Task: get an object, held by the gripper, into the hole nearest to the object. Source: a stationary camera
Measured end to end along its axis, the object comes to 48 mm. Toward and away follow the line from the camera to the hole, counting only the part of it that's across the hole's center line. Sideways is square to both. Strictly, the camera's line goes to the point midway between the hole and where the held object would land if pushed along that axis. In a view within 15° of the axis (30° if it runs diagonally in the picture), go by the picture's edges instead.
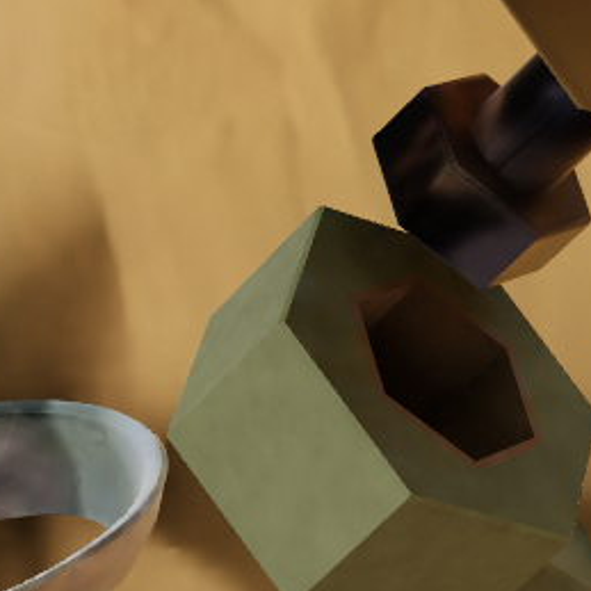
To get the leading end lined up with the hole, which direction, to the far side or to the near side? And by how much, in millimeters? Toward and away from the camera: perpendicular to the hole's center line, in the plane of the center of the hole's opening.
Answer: Near side, 11 mm
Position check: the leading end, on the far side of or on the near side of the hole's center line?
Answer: Far side
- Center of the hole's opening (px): (446, 370)
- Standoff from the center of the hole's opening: 7 mm
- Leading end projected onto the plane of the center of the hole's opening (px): (409, 251)
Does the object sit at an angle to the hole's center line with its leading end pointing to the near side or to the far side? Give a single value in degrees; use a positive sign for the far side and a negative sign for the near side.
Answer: -1
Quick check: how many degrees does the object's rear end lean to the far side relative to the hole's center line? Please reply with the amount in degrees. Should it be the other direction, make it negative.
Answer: +1
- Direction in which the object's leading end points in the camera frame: [-0.63, 0.54, 0.55]
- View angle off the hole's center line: 58°
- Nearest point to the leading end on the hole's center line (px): (487, 331)
